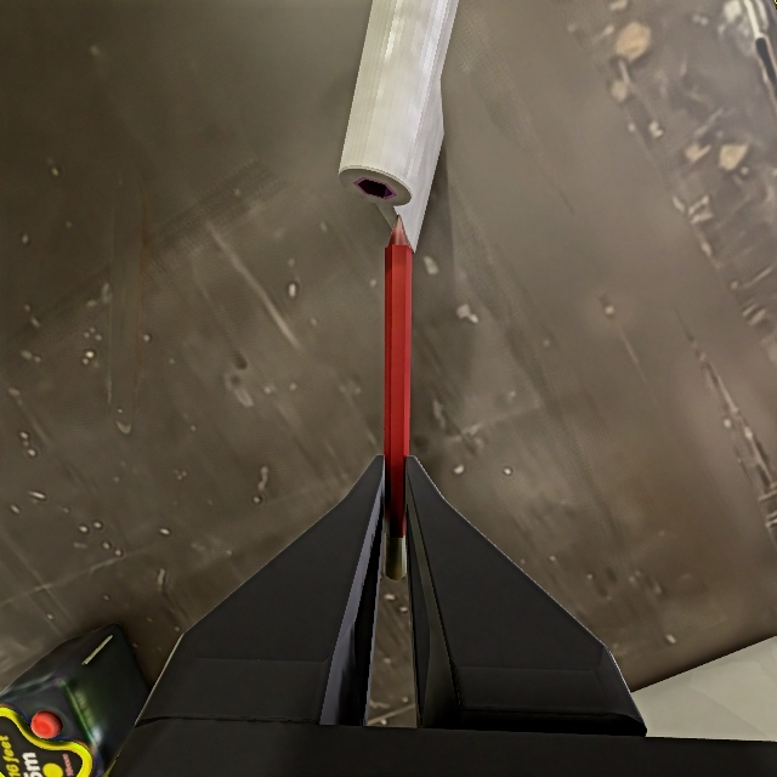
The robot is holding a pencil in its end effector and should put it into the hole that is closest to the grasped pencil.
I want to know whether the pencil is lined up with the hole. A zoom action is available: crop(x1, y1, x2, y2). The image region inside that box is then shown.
crop(300, 130, 500, 330)
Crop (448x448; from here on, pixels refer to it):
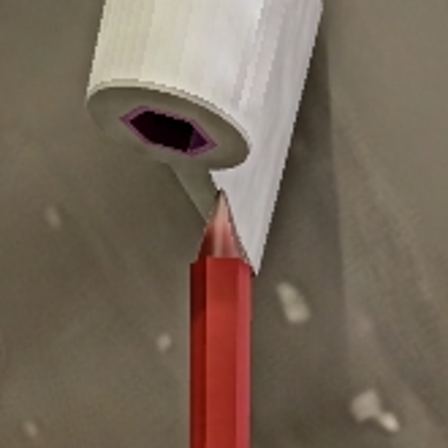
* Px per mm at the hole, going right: 8.0
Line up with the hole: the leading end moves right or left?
Left
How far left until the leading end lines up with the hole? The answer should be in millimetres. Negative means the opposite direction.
8.3
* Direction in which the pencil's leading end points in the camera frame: [0.01, -0.99, -0.13]
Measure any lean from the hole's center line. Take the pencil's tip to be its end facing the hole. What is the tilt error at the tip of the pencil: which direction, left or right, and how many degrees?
Left, 13°
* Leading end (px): (221, 188)
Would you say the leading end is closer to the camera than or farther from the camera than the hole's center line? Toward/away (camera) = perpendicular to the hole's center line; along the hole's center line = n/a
Farther
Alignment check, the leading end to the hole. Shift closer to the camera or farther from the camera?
Closer
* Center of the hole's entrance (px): (168, 132)
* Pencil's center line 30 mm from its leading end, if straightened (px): (170, 407)
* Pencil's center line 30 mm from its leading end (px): (219, 412)
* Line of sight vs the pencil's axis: 70 degrees
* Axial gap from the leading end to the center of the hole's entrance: 2.6 mm
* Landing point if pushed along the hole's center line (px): (226, 167)
